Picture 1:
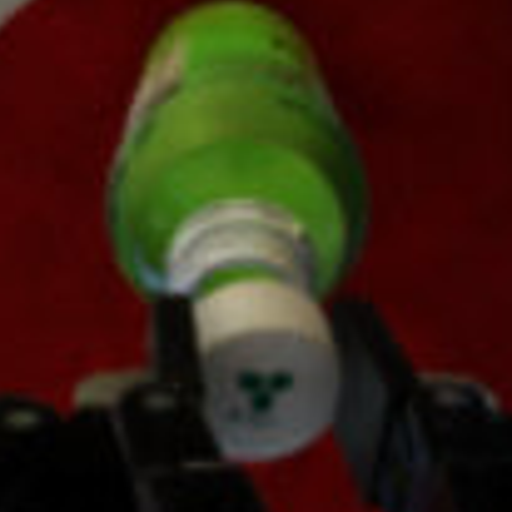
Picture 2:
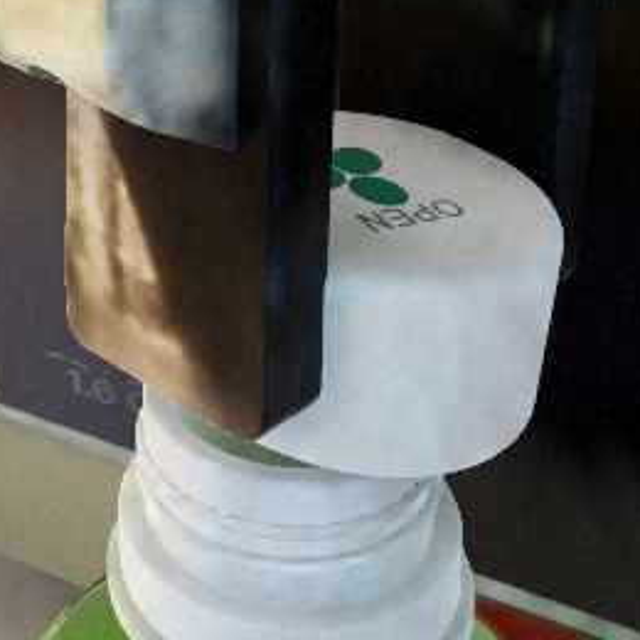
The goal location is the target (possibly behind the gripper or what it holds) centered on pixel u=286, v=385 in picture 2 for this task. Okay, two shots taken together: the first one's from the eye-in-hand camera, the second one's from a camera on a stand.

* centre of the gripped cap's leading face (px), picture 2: [343, 367]

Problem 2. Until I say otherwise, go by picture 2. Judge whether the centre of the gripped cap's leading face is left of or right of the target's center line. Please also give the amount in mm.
right, 4.7 mm

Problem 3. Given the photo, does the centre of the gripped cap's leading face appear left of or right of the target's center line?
right
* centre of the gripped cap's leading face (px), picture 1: [251, 345]

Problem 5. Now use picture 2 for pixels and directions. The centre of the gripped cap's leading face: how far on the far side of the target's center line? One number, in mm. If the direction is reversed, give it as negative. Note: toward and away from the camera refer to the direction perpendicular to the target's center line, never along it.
-1.5

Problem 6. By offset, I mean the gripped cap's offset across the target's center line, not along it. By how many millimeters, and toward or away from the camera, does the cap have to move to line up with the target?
1.5 mm away from the camera.
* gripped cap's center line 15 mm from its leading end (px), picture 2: [367, 211]

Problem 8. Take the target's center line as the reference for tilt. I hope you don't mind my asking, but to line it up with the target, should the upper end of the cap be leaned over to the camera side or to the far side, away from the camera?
Camera side

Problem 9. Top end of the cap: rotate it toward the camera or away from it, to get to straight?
Toward

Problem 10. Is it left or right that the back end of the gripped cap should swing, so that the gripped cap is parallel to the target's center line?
left

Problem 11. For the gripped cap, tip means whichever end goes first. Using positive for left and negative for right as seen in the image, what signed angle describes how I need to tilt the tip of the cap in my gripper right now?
-6°
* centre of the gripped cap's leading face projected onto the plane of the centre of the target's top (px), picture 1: [250, 337]
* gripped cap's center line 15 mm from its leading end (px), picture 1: [261, 390]
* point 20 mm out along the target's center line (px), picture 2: [287, 185]
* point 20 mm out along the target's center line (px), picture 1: [245, 367]
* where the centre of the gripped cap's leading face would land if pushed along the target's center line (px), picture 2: [343, 401]
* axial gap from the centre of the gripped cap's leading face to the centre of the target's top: 3.5 mm
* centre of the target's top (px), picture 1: [243, 315]

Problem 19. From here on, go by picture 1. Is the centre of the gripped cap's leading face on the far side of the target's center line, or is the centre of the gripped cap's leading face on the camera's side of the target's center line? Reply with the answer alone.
far side

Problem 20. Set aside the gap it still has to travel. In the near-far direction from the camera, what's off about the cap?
It's too far from the camera.

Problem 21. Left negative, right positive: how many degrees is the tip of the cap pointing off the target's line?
-5°

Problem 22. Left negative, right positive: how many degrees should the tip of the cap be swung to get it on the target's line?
5°
